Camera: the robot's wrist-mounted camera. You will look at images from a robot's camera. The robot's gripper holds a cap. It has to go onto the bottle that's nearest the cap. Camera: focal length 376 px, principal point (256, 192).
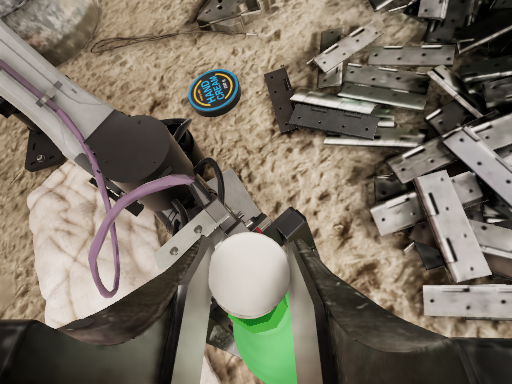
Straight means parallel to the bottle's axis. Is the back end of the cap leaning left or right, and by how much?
Right, 16°
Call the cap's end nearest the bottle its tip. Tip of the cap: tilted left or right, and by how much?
Left by 16°
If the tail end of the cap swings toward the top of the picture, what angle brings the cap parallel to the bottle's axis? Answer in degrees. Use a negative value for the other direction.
+4
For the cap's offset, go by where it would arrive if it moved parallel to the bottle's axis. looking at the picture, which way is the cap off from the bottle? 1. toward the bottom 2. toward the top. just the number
2
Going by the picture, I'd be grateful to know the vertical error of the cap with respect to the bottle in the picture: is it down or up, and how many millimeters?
Up, 6 mm
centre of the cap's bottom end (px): (248, 278)
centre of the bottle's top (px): (253, 298)
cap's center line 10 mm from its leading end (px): (248, 274)
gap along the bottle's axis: 8 mm
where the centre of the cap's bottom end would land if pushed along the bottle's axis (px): (253, 283)
